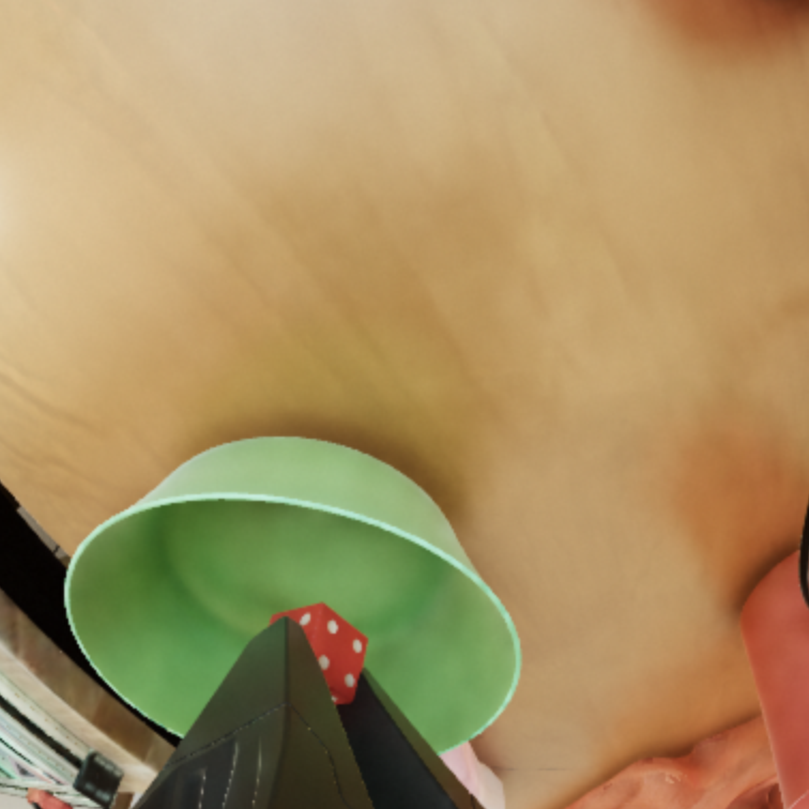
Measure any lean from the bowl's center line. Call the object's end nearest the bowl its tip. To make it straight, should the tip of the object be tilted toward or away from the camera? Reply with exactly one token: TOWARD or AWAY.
AWAY
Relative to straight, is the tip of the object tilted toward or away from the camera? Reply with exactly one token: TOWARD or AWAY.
TOWARD
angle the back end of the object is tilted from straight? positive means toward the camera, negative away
-10°
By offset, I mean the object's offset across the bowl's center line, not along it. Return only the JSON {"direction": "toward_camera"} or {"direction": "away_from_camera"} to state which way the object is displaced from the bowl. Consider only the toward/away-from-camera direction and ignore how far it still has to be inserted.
{"direction": "toward_camera"}
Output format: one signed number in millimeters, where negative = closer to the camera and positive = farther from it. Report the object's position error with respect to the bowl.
-34
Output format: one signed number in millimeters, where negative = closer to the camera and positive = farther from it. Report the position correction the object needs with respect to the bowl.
34
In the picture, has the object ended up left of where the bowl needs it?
No
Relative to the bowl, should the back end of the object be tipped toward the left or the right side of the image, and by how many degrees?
Toward the right side, 5 degrees
